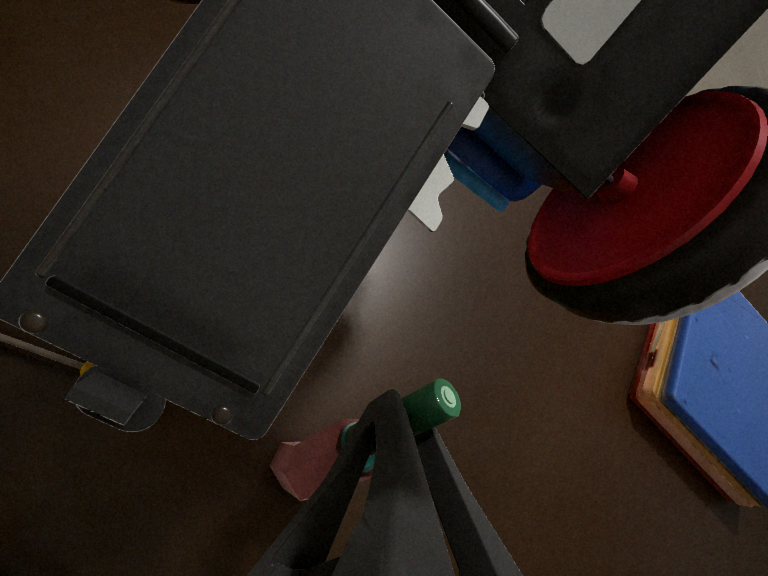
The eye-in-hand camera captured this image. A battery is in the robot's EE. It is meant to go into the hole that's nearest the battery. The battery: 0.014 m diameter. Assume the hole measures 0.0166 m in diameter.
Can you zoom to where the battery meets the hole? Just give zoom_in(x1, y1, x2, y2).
zoom_in(300, 340, 470, 510)
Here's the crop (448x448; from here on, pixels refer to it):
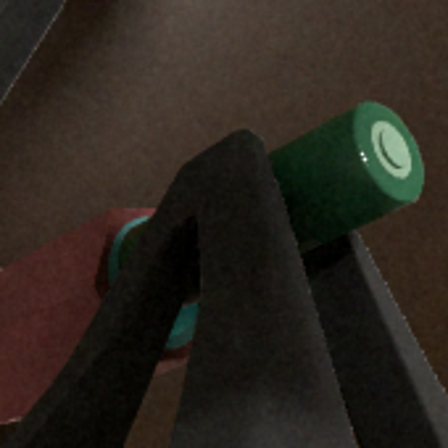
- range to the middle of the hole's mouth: 17.4 cm
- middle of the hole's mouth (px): [159, 280]
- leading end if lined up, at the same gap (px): [167, 276]
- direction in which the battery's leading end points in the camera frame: [-0.68, 0.53, 0.51]
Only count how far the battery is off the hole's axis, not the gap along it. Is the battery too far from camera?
No
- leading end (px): [150, 270]
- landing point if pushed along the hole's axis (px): [142, 274]
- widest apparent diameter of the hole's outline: 111 px
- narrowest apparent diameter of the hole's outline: 77 px
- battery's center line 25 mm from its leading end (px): [262, 214]
